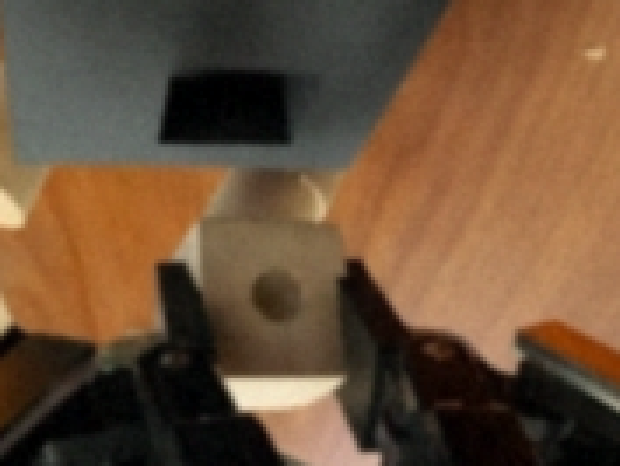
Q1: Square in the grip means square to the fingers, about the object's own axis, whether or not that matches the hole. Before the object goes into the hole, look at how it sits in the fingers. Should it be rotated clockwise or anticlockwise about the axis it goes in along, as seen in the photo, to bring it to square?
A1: It should be rotated anticlockwise.
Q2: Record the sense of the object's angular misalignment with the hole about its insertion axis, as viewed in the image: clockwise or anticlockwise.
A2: clockwise
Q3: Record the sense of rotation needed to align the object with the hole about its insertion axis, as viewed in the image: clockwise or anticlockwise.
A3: anticlockwise
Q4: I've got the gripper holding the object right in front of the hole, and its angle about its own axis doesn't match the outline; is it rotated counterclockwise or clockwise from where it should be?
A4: It's rotated 6° clockwise from where it should be.
